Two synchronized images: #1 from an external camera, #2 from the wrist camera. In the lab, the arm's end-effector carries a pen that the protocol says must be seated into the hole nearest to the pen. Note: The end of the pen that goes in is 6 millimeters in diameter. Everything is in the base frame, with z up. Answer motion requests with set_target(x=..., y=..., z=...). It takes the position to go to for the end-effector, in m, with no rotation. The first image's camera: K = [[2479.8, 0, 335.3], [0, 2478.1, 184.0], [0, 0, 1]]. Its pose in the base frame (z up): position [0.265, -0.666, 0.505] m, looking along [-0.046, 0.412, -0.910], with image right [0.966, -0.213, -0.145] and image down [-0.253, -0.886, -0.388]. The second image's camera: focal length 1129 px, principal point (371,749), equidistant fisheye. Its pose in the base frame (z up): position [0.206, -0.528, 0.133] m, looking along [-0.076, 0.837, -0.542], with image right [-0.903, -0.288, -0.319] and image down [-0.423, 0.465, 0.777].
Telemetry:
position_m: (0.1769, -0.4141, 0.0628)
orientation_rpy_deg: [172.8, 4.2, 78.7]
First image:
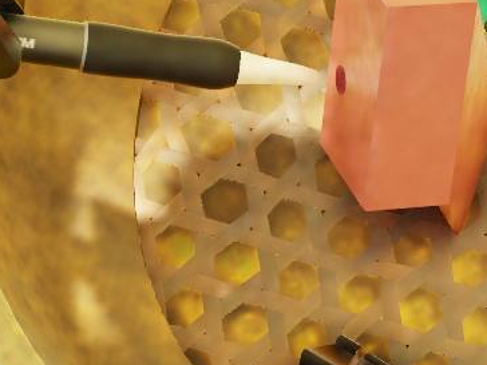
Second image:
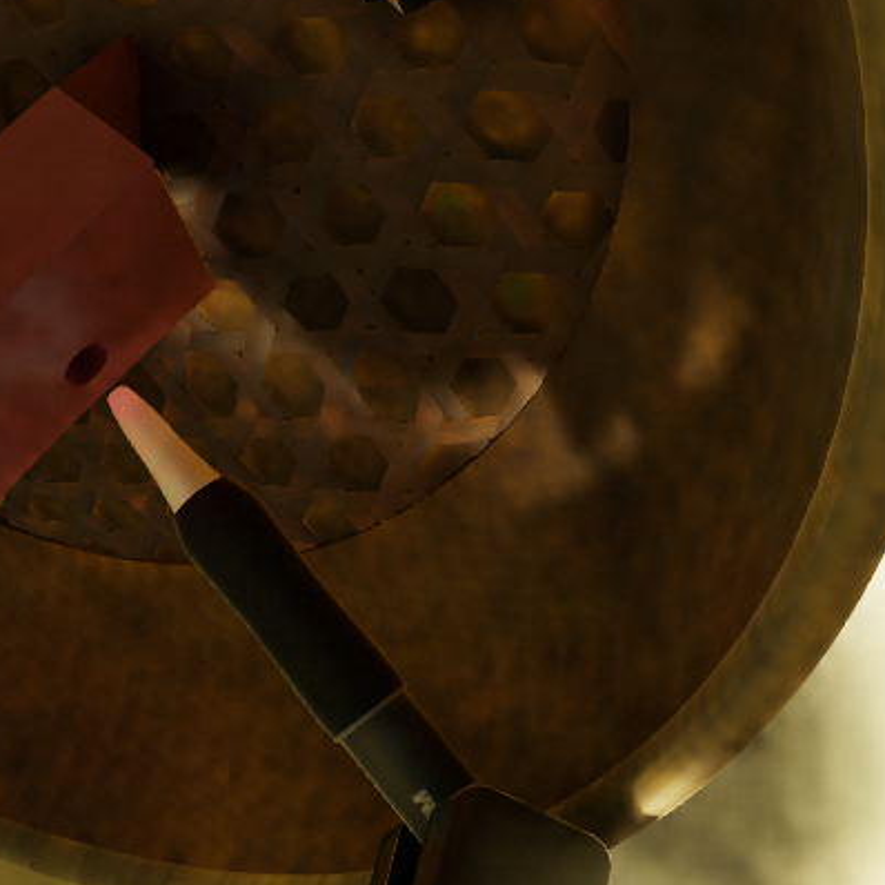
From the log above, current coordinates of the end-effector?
(0.1769, -0.4141, 0.0628)
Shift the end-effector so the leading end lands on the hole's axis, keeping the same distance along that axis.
set_target(x=0.1774, y=-0.4158, z=0.0640)
